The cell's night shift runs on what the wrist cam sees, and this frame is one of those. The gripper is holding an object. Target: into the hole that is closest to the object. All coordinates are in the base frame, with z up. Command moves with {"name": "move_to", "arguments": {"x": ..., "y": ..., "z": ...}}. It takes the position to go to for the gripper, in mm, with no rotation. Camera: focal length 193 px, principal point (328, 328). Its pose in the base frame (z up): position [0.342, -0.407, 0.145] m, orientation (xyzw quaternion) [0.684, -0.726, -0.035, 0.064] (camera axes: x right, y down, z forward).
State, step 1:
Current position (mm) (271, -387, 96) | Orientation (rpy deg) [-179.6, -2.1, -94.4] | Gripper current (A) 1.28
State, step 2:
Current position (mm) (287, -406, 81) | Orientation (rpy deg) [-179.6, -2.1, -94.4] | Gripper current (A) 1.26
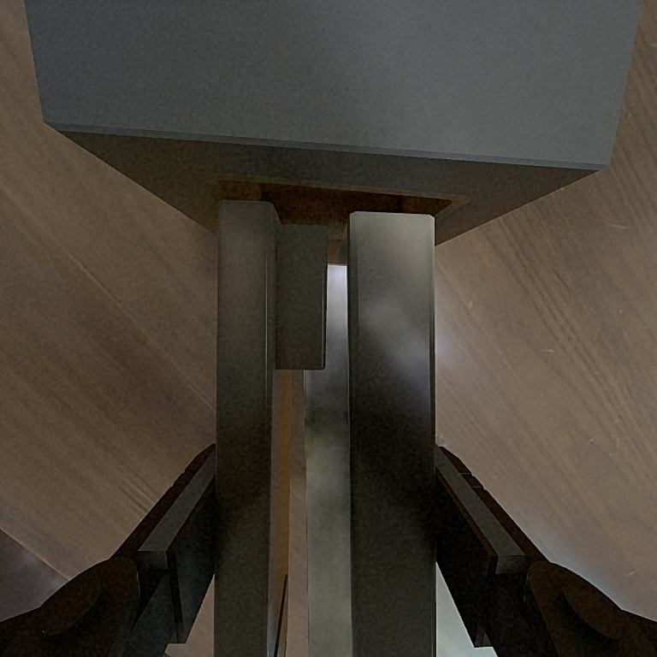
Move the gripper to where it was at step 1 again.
{"name": "move_to", "arguments": {"x": 271, "y": -387, "z": 96}}
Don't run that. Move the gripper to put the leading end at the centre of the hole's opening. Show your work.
Now at (287, -406, 81)
Move by (4, -2, 0)
x: 287 + 4 = 291
y: -406 - 2 = -408
z: 81 + 0 = 81
=> {"name": "move_to", "arguments": {"x": 291, "y": -408, "z": 81}}
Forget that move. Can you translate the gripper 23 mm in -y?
{"name": "move_to", "arguments": {"x": 287, "y": -429, "z": 81}}
